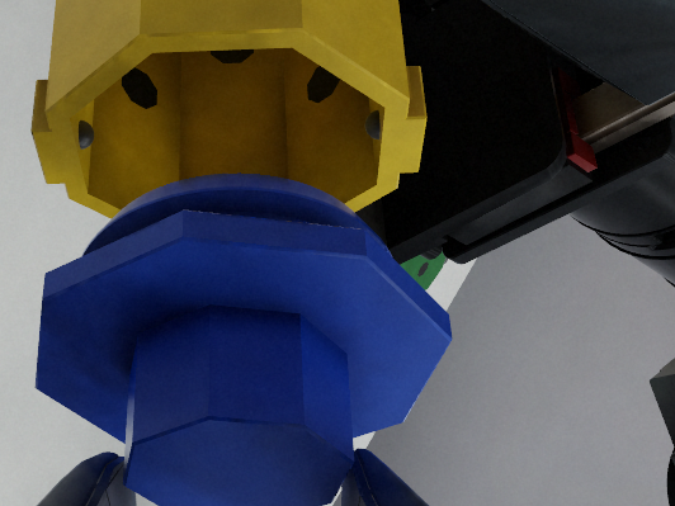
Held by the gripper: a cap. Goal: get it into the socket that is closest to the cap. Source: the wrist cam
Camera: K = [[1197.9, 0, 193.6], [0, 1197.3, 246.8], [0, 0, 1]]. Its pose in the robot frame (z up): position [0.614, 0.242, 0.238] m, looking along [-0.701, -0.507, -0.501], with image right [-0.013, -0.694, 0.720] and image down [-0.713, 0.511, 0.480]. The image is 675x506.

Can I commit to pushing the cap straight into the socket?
Not yet. Tilt the cap's back end 5° to the far side, pivoting on its leading end. Move the cap 0.8 mm left and 0.7 mm to the far side. Then slide it straight in.

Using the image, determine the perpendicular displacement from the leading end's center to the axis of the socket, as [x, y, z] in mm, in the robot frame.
[-0.7, 0.4, -0.7]

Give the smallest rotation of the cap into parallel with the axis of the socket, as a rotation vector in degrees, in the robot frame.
[1, -3, 3]

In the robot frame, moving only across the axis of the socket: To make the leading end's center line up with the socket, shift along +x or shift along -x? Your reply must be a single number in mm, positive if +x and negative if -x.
-0.7
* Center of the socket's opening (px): [228, 153]
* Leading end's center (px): [235, 263]
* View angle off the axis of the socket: 53°
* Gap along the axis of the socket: 17.6 mm
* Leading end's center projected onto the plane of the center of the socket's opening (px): [234, 150]
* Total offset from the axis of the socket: 1.1 mm
